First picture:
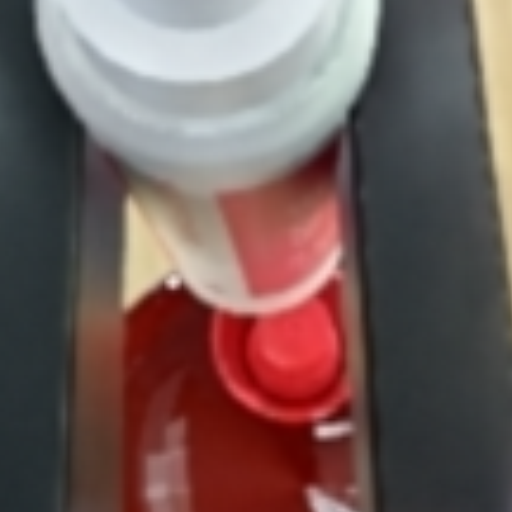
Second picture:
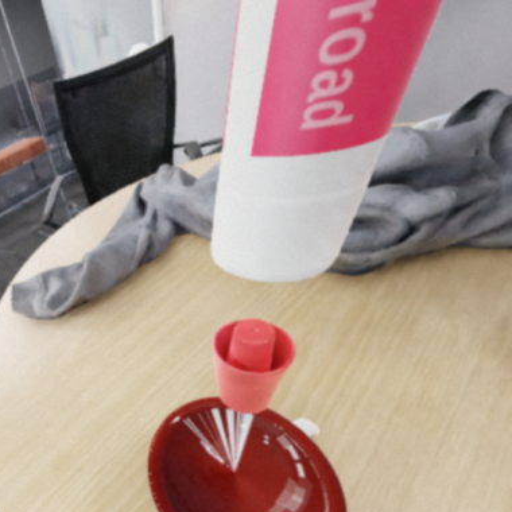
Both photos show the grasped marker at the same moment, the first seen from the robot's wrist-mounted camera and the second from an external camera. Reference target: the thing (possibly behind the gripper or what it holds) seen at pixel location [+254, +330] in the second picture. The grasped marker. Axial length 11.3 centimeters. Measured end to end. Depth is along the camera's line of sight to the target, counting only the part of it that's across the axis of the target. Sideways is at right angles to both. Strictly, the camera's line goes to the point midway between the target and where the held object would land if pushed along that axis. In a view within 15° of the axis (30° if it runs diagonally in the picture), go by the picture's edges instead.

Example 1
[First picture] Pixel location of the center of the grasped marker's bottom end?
[254, 222]
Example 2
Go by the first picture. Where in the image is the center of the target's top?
[292, 328]
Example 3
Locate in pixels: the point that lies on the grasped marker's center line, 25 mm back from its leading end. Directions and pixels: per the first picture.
[246, 186]
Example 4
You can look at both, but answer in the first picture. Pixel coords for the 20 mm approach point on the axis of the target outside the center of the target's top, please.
[291, 295]
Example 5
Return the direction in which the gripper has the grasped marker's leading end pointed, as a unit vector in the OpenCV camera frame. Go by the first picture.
[0.05, 0.20, 0.98]
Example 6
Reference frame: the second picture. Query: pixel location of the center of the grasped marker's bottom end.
[267, 253]
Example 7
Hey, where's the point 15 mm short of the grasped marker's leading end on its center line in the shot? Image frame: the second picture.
[291, 156]
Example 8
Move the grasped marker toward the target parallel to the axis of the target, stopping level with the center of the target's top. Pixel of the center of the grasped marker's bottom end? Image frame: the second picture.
[250, 351]
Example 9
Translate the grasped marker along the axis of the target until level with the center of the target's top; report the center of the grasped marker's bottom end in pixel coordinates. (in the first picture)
[261, 276]
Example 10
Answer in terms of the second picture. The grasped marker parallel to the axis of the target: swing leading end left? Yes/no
no
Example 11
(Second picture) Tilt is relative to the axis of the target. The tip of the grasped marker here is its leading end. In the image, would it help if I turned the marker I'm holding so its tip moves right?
Yes
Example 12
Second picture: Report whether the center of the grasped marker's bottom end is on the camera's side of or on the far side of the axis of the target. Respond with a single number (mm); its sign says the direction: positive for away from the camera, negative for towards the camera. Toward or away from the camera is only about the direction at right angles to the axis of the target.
-7.0
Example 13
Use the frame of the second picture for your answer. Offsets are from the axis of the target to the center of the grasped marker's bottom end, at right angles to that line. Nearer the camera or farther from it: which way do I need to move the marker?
Farther from it.
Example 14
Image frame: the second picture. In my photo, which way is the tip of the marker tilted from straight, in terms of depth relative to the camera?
Toward the camera
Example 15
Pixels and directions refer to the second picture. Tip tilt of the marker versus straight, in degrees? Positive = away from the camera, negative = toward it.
-5°
